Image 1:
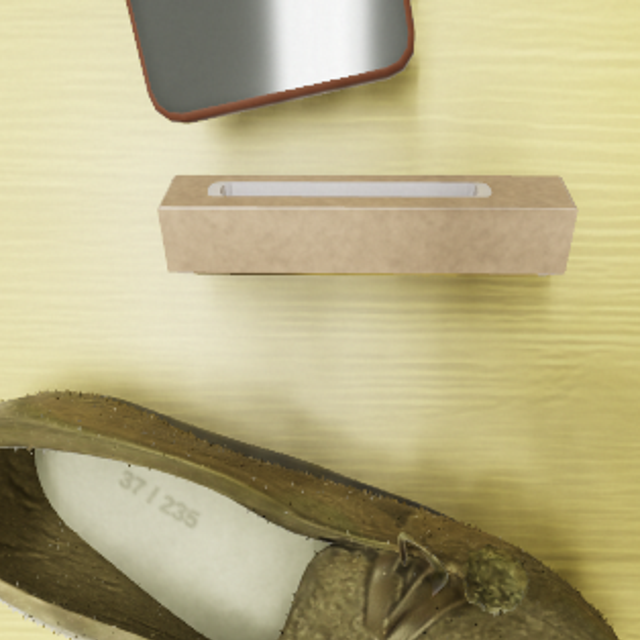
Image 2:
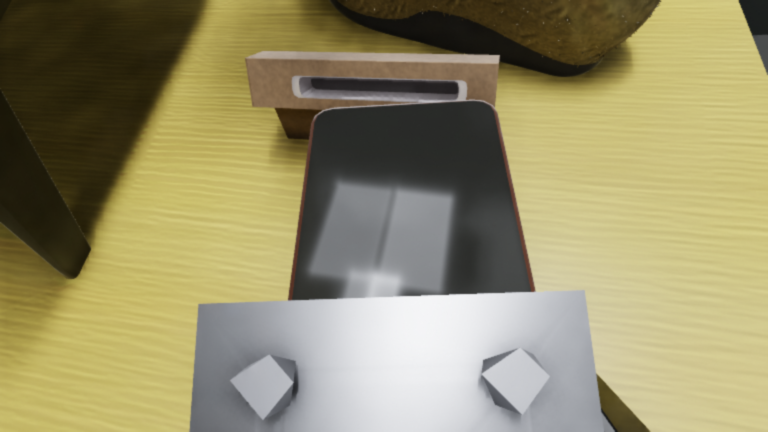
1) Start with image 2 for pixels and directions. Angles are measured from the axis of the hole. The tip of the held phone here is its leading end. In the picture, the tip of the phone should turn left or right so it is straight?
right

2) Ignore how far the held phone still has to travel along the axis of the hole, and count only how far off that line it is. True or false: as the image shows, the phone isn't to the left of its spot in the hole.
True

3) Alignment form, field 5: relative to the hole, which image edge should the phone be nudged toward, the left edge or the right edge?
Left edge

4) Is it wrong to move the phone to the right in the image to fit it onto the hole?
Yes

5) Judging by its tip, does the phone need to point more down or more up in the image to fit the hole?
down

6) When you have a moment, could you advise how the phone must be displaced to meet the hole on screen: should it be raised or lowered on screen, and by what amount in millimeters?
Raised, 1.6 mm

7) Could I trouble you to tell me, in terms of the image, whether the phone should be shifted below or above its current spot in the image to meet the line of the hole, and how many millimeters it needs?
Above, 1.6 mm

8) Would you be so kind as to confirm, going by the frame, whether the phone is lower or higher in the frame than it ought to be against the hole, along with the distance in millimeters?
Lower, 1.6 mm
